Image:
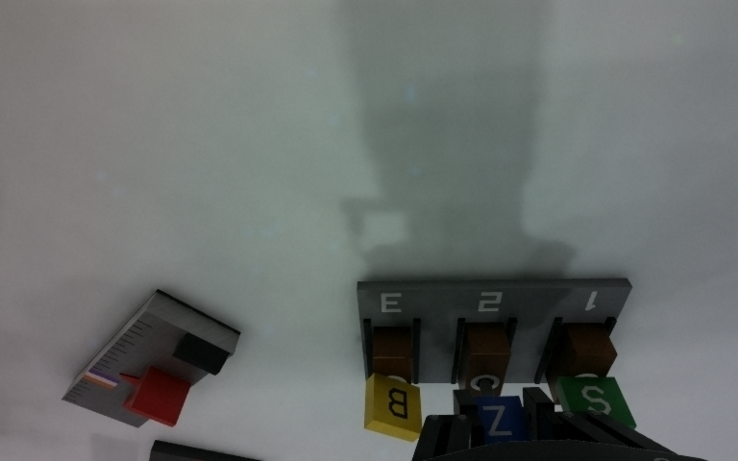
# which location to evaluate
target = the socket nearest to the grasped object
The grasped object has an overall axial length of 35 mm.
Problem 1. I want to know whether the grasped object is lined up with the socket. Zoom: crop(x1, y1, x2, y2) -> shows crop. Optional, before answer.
crop(430, 351, 540, 461)
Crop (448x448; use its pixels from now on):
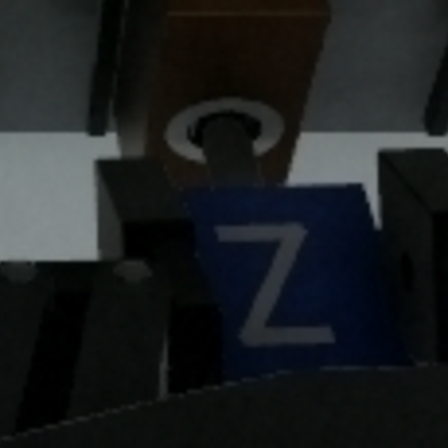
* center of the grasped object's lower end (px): x=222, y=127
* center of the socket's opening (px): x=224, y=131
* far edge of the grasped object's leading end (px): x=224, y=140
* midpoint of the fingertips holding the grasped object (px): x=269, y=234
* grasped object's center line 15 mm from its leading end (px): x=251, y=240
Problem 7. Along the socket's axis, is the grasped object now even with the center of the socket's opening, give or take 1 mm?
yes
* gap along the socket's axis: 0.6 mm
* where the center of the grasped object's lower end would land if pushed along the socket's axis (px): x=221, y=122
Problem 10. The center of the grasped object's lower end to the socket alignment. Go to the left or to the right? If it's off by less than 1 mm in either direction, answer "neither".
neither
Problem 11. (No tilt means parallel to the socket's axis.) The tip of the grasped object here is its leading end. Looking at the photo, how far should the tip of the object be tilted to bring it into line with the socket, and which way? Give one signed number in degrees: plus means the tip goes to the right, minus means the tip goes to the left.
3°
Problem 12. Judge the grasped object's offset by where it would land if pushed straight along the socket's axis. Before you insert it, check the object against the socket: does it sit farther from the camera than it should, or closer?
Closer
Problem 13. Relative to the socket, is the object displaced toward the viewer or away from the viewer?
Toward the viewer
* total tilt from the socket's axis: 5°
